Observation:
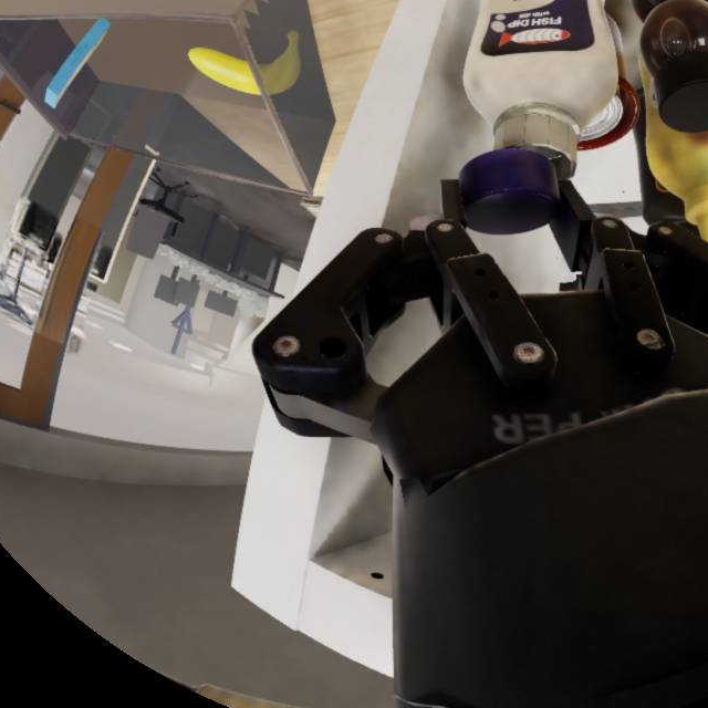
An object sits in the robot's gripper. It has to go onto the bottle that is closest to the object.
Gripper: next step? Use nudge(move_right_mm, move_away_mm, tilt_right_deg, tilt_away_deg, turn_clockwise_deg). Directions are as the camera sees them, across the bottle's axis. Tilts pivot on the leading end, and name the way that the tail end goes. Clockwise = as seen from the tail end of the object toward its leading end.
nudge(11.2, 2.8, -11, 1, 0)
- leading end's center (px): [506, 176]
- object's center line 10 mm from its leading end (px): [508, 198]
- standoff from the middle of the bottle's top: 7.2 mm
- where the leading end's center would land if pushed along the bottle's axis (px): [507, 161]
